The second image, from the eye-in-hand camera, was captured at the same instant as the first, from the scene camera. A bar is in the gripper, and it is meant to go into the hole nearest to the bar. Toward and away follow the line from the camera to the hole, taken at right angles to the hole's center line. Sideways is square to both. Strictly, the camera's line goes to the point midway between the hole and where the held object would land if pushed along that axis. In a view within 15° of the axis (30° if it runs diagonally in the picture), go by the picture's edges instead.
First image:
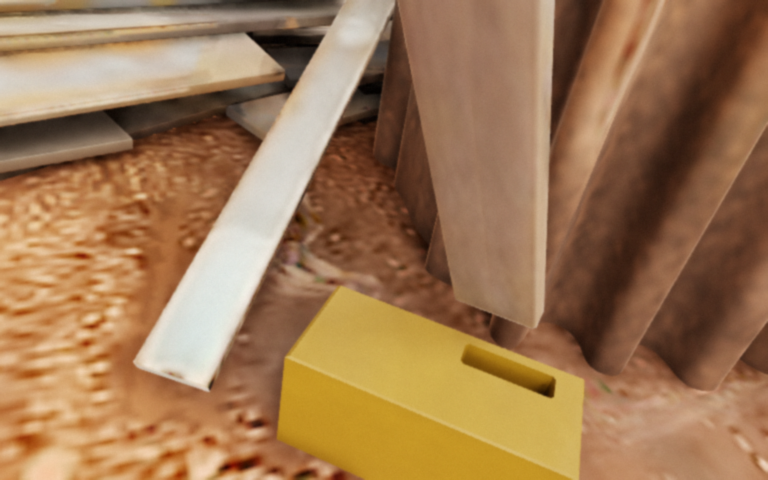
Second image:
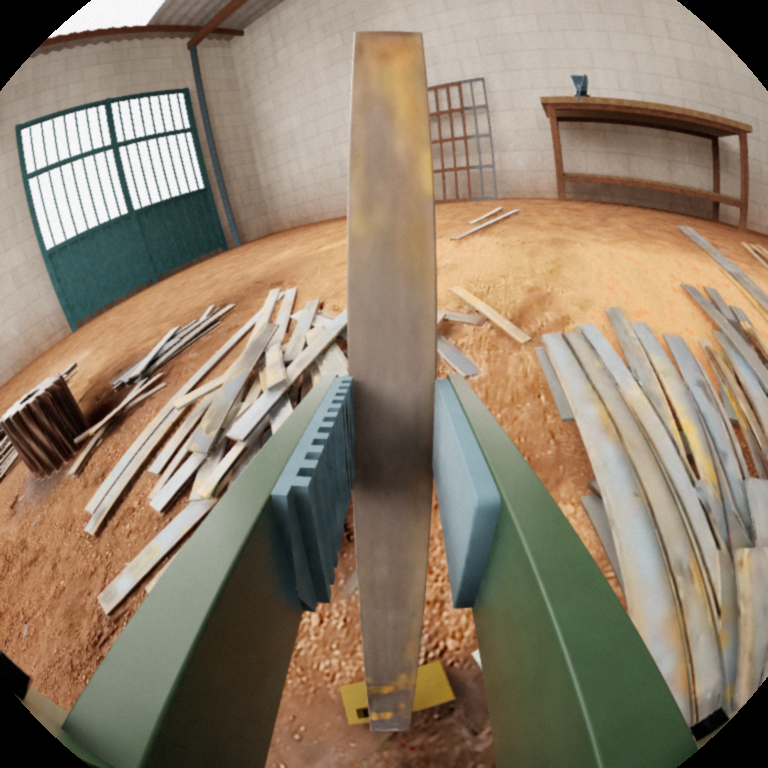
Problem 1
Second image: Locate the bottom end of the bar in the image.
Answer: (390, 726)
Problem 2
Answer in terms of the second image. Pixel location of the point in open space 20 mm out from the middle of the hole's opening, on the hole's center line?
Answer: (367, 710)
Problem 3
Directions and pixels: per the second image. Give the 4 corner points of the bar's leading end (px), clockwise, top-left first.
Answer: (370, 722), (409, 721), (409, 730), (370, 731)
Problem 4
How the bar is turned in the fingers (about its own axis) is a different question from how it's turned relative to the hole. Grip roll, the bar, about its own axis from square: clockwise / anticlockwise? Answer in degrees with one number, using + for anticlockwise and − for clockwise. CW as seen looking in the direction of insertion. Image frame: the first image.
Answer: 3
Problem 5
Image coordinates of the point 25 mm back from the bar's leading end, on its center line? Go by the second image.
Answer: (390, 710)
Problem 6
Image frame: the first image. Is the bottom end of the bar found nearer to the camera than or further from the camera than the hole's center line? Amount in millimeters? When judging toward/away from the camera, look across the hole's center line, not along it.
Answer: further, 12 mm
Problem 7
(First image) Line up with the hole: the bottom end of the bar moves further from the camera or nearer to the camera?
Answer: nearer
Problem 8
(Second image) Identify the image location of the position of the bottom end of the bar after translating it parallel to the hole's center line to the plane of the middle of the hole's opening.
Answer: (392, 726)
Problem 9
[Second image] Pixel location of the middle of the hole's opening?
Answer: (374, 710)
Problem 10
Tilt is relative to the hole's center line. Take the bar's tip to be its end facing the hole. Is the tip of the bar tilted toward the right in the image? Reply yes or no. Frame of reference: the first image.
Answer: yes
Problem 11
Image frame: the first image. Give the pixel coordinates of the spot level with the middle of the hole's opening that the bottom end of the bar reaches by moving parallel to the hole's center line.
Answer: (489, 325)
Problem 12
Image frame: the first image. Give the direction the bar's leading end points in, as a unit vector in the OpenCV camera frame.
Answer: [0.21, 0.63, 0.74]
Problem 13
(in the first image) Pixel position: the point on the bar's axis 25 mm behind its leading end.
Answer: (492, 237)
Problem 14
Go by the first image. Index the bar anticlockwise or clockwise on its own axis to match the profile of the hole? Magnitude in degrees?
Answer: anticlockwise, 12 degrees
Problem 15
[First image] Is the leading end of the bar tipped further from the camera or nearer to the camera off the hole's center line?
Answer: further
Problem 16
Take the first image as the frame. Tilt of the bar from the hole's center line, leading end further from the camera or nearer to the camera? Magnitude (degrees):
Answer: further, 23 degrees
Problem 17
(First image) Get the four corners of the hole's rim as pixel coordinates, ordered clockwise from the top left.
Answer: (466, 342), (556, 377), (553, 399), (459, 362)
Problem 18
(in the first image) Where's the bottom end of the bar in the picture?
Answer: (497, 303)
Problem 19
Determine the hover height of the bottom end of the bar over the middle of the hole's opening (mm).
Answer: 7 mm
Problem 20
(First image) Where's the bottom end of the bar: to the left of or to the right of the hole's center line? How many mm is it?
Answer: left, 8 mm
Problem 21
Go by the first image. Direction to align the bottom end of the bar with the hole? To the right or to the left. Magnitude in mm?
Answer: right, 8 mm
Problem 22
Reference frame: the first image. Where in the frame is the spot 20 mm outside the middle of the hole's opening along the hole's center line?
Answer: (537, 305)
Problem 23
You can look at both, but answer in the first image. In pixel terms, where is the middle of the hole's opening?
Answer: (508, 370)
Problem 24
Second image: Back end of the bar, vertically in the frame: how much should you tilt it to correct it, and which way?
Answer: 24°, down
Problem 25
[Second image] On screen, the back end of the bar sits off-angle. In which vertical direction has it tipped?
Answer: Up
